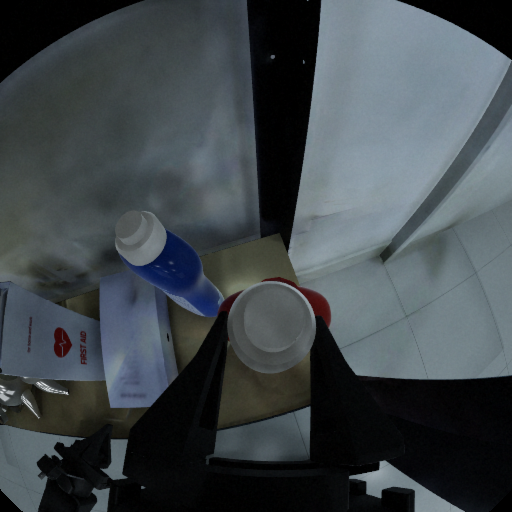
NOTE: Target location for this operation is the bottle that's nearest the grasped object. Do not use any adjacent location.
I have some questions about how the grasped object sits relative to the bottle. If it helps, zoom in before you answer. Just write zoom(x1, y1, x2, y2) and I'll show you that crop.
zoom(160, 220, 380, 440)
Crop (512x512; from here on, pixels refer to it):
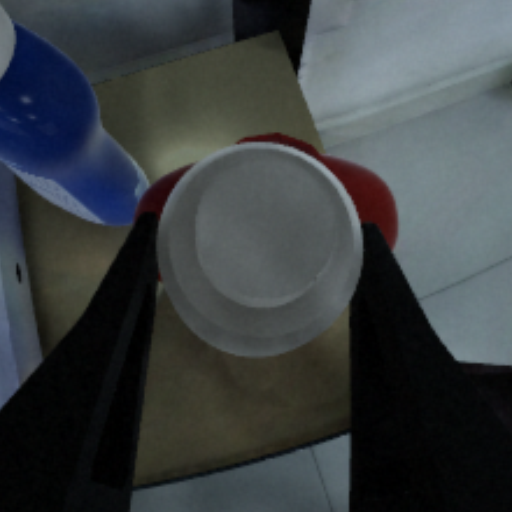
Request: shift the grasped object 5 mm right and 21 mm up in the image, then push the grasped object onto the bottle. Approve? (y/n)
No. Tilt the grasped object's top 4.3 degrees down in the image, pivoting on its lower end. Then make that move, and slide it straight on.
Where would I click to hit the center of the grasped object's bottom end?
[256, 259]
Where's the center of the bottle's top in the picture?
[271, 198]
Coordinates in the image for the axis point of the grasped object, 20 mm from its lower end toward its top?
[260, 241]
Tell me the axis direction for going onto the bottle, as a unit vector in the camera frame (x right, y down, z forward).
[0.04, 0.42, 0.91]
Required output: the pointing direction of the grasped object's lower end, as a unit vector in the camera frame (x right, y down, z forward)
[0.01, 0.49, 0.87]
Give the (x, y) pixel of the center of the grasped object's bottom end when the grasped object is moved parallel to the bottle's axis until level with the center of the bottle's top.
[254, 269]
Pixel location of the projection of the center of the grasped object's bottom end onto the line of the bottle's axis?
[275, 177]
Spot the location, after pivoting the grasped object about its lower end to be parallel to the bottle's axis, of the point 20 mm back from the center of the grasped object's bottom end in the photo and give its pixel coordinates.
[257, 248]
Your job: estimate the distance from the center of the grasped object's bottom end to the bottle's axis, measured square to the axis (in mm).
21 mm
